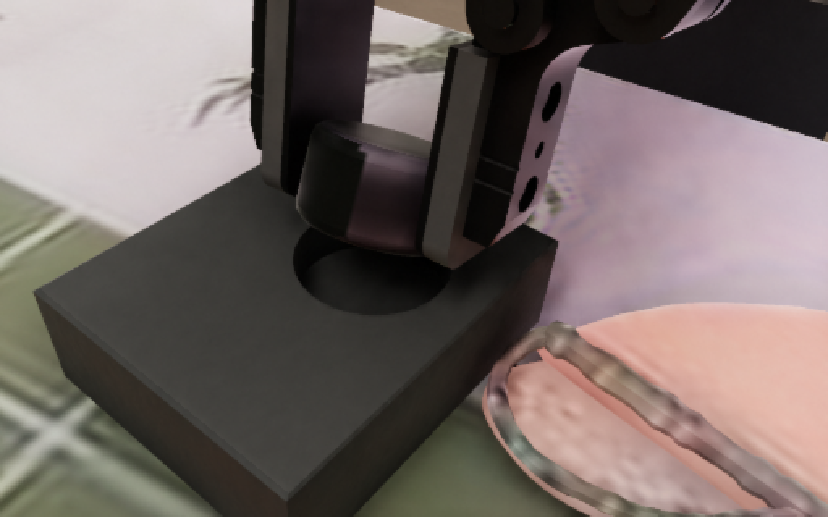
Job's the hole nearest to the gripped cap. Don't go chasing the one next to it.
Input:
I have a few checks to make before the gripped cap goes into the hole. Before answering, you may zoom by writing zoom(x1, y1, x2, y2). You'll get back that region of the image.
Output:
zoom(230, 70, 510, 350)
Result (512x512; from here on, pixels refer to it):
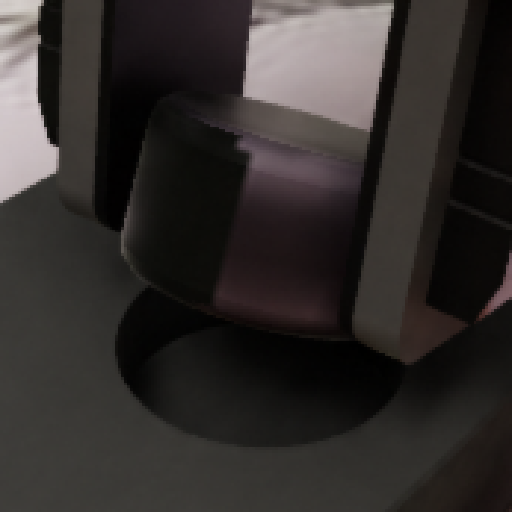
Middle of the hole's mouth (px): (263, 342)
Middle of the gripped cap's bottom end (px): (259, 291)
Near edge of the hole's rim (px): (259, 448)
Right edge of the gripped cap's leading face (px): (395, 324)
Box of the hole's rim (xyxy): [115, 252, 408, 447]
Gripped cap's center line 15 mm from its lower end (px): (295, 153)
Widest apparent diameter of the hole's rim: 293 px
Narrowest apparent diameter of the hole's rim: 194 px
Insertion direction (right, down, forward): [-0.06, 0.74, 0.67]
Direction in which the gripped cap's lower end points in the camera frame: [-0.26, 0.92, 0.29]
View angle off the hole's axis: 48.1°
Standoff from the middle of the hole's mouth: 6.6 mm
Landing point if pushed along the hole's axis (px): (257, 339)
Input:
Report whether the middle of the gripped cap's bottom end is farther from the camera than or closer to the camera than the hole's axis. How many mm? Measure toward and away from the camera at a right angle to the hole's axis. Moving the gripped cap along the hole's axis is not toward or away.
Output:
Farther, 0.6 mm
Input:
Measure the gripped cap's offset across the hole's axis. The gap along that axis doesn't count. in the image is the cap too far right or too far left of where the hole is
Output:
too far left
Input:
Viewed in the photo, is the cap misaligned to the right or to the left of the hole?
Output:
Left
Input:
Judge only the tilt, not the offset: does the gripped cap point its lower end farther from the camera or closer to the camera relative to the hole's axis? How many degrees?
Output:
Closer, 23.6°
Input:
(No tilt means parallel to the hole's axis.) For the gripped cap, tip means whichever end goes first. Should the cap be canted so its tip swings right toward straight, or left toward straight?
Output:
Right
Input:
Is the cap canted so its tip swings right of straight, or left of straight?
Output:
Left
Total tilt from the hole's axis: 26.3°
